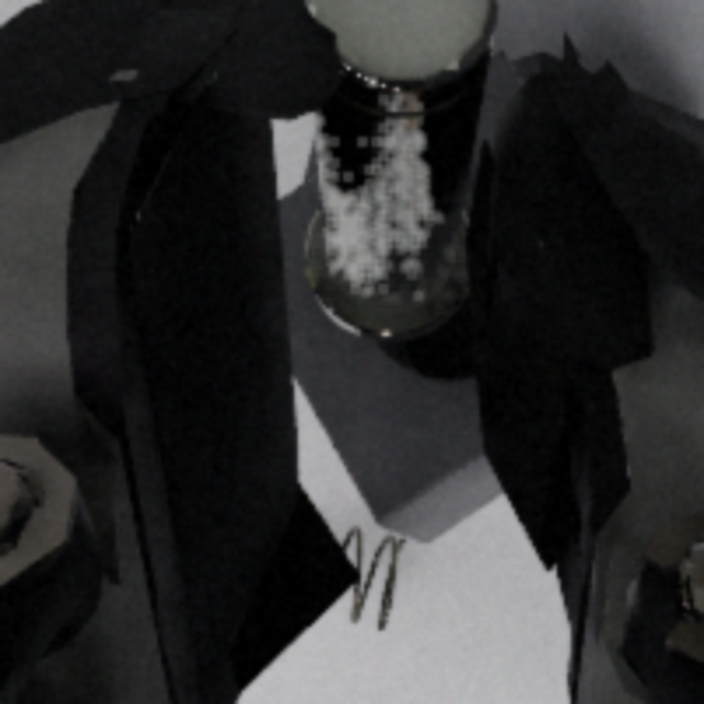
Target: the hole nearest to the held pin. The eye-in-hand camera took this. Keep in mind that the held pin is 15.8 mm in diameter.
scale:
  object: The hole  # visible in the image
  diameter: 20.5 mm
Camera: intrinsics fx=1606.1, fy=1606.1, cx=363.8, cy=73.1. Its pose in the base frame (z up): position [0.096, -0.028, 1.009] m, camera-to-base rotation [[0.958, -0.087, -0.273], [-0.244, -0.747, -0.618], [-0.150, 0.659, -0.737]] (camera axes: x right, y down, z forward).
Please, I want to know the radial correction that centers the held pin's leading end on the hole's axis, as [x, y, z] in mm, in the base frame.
[1.3, 1.2, -2.3]

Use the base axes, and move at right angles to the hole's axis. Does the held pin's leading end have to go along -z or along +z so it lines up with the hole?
-z

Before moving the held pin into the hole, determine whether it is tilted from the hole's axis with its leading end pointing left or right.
Left

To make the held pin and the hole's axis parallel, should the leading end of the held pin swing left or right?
Right

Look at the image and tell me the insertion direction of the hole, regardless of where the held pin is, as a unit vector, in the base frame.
[0.00, -0.89, -0.46]

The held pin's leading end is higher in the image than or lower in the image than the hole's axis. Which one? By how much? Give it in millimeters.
Lower, 2.5 mm

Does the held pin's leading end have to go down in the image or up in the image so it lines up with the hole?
Up
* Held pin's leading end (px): (390, 259)
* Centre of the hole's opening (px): (452, 282)
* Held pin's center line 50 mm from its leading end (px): (398, 51)
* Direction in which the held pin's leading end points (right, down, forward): [0.00, 0.38, 0.93]
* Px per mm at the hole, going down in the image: 9.3
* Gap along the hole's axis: 19.7 mm
